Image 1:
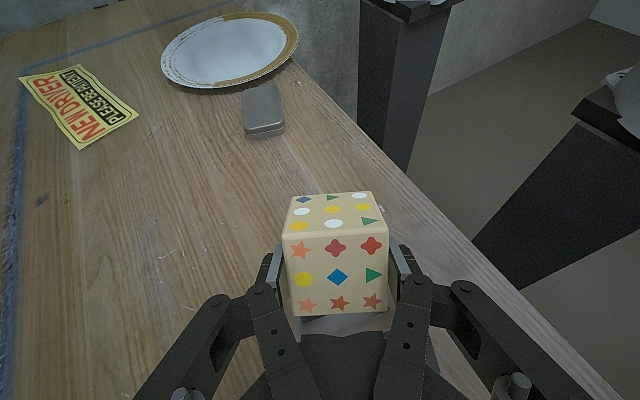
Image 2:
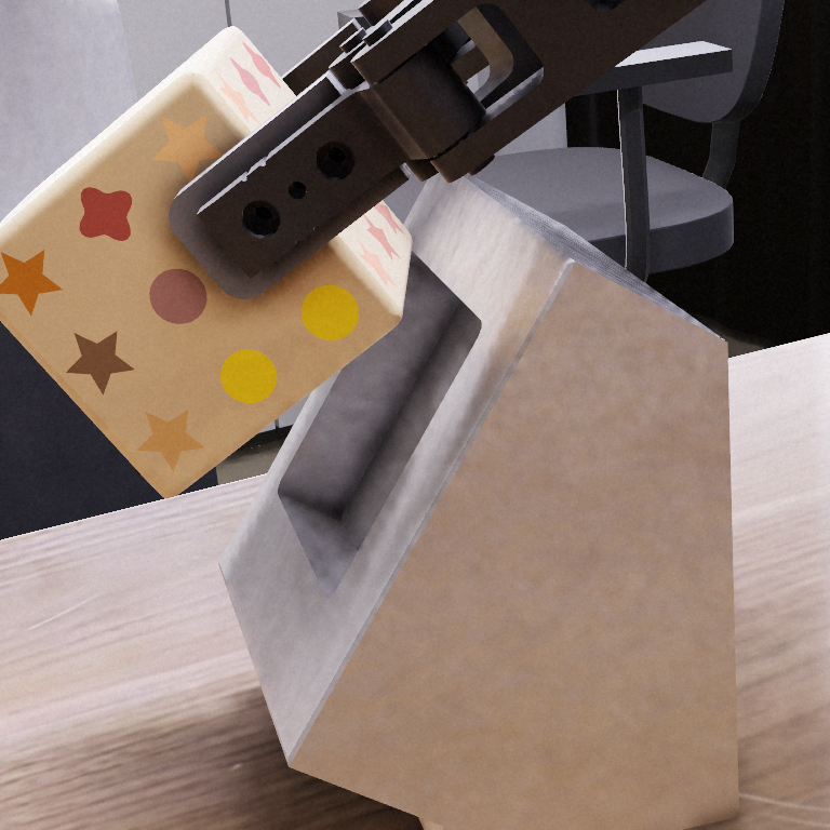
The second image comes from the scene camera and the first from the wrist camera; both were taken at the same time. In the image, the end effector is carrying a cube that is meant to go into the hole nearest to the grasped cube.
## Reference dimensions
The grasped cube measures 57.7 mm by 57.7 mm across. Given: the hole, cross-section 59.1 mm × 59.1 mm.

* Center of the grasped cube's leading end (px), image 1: (337, 284)
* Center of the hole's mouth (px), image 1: (337, 307)
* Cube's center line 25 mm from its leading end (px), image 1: (335, 253)
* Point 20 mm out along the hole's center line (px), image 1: (329, 280)
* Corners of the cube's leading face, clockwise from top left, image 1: (300, 262), (371, 257), (387, 312), (293, 318)
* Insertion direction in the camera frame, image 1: [0.30, 0.95, 0.03]
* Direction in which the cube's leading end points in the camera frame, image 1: [0.08, 0.92, 0.38]
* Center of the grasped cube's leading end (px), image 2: (299, 366)
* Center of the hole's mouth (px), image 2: (371, 414)
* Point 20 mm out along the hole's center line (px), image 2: (282, 372)
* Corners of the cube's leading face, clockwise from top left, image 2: (210, 403), (416, 241), (406, 322), (167, 506)
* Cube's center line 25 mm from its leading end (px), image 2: (214, 269)
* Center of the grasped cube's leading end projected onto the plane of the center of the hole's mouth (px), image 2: (369, 399)
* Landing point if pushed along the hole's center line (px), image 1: (344, 305)
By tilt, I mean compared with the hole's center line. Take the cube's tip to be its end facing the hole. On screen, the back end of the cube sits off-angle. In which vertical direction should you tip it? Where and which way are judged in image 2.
Down
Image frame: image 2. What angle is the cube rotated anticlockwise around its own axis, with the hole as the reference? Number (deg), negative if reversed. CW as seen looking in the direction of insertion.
-11
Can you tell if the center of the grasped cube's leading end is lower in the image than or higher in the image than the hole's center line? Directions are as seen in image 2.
Higher
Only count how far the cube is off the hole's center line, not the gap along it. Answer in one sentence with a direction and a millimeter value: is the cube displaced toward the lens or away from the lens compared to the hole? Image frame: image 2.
It is displaced 4.4 mm away from the lens.
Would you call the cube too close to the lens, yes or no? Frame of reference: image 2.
No
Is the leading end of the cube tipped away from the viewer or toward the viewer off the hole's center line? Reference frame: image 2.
Toward
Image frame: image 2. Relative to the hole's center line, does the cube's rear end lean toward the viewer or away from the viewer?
Away
